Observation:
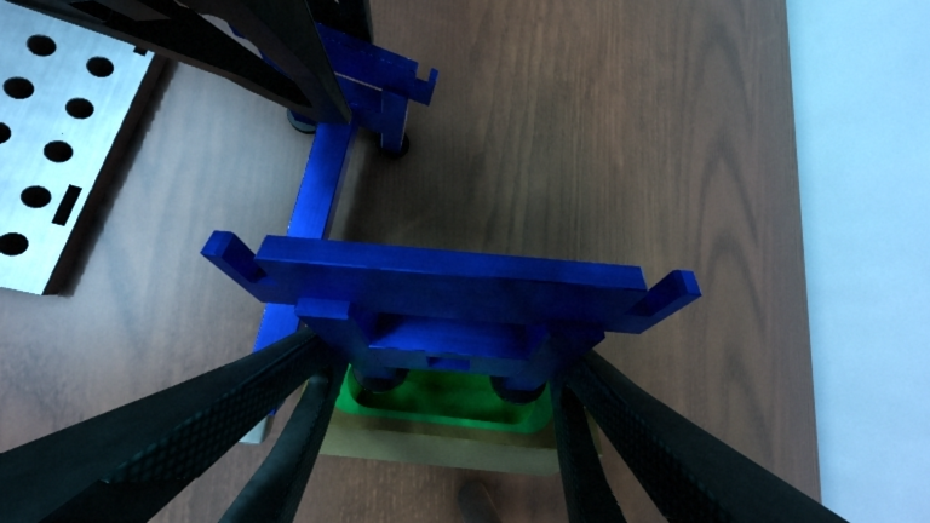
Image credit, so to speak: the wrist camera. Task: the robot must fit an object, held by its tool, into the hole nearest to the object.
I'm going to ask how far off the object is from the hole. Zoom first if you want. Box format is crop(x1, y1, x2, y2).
crop(290, 140, 620, 470)
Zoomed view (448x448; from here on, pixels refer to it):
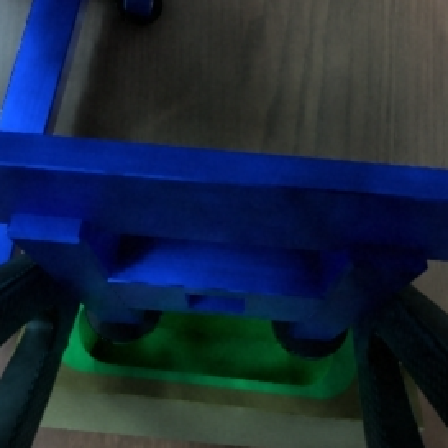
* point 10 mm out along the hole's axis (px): [216, 317]
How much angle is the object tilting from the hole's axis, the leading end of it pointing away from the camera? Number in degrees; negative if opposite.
+12
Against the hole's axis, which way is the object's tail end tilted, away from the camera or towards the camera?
towards
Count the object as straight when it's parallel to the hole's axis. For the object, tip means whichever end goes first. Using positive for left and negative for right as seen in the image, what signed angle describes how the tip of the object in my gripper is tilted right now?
-4°
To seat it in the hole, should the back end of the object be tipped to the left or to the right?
right
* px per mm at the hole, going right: 3.3
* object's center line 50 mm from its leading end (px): [219, 249]
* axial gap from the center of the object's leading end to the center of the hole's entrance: 9.5 mm
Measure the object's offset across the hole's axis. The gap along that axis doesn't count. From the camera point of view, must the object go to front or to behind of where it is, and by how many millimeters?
To front, 2.1 mm
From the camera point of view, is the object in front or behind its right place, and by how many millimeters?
Behind, 2.1 mm
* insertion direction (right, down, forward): [-0.19, 0.65, 0.73]
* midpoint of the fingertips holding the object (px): [218, 273]
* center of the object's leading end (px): [217, 311]
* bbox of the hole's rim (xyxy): [79, 279, 333, 384]
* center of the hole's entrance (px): [211, 330]
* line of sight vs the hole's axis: 21°
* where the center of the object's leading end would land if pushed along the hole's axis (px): [213, 323]
